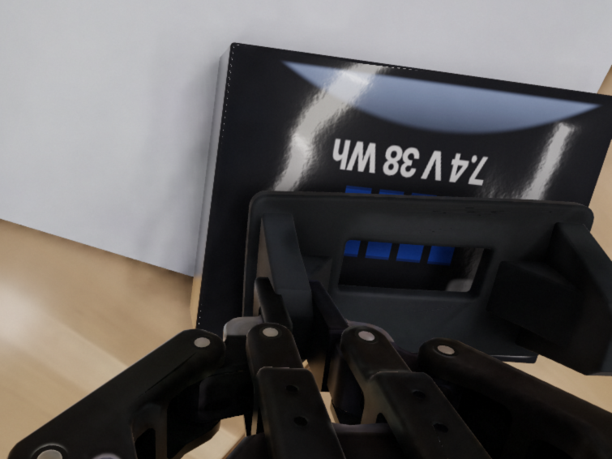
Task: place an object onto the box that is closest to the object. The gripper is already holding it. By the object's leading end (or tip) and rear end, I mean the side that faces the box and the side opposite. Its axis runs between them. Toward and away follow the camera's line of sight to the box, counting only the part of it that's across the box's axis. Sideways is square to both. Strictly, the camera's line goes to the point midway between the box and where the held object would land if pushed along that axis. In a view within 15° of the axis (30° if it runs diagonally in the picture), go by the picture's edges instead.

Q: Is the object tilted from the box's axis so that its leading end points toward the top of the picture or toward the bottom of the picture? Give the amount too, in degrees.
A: Up, 8°
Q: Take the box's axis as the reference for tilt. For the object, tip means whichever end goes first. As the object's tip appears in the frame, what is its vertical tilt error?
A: Tip tilted up
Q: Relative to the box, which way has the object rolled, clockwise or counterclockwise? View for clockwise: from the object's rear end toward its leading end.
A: Counterclockwise
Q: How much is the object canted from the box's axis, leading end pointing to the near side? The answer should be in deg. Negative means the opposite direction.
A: -2
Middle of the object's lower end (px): (401,270)
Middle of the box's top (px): (404,223)
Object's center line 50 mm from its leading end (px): (462,331)
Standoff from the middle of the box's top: 11 mm
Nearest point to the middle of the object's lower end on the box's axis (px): (417,228)
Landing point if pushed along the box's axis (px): (389,263)
